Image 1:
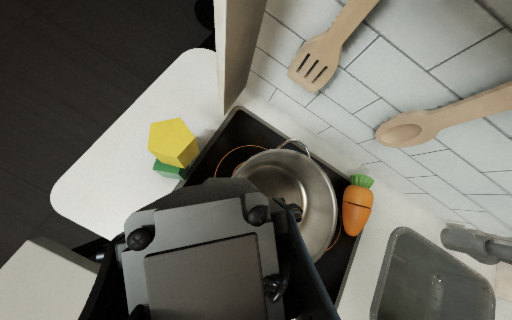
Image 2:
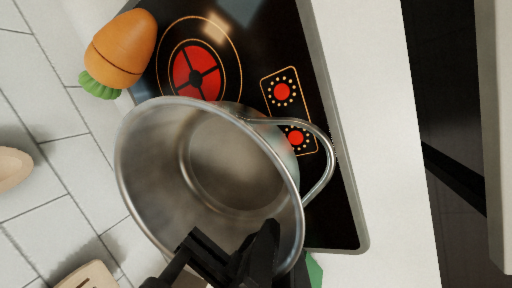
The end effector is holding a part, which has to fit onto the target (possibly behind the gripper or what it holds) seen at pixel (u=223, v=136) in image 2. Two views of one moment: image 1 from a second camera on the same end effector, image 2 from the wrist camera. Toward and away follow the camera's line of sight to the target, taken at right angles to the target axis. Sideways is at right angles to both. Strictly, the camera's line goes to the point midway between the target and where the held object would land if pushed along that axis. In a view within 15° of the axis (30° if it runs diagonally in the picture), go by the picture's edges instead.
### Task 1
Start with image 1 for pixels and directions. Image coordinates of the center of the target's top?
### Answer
[283, 203]
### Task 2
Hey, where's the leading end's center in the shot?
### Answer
[269, 202]
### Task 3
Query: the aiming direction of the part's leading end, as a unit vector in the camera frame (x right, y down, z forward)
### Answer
[-0.20, 0.15, 0.97]
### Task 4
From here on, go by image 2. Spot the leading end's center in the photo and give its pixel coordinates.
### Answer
[233, 167]
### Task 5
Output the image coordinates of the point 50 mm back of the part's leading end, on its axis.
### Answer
[194, 205]
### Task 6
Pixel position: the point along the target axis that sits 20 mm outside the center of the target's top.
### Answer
[210, 143]
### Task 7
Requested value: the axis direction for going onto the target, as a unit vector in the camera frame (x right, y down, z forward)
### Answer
[0.35, -0.33, 0.88]
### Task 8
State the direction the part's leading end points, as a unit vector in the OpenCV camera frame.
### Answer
[0.32, -0.32, 0.89]
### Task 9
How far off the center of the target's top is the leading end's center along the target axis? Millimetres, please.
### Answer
18.6 mm
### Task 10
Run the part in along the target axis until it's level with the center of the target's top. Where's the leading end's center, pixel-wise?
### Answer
[242, 158]
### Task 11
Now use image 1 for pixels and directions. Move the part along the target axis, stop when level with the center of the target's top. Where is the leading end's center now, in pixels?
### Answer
[265, 201]
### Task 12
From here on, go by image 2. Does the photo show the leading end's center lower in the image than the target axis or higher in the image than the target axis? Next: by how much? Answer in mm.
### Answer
Lower, 27.0 mm
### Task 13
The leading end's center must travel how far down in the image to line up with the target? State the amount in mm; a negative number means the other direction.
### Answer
-27.0
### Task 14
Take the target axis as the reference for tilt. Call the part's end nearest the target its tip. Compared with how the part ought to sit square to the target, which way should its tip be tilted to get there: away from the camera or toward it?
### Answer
Toward it
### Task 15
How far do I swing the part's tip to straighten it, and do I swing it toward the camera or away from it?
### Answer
2.3°, toward the camera
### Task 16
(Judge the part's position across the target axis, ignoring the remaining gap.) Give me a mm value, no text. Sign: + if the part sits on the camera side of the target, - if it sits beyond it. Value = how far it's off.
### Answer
3.0
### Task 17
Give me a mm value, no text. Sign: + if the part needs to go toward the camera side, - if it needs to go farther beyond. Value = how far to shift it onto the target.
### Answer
-3.0
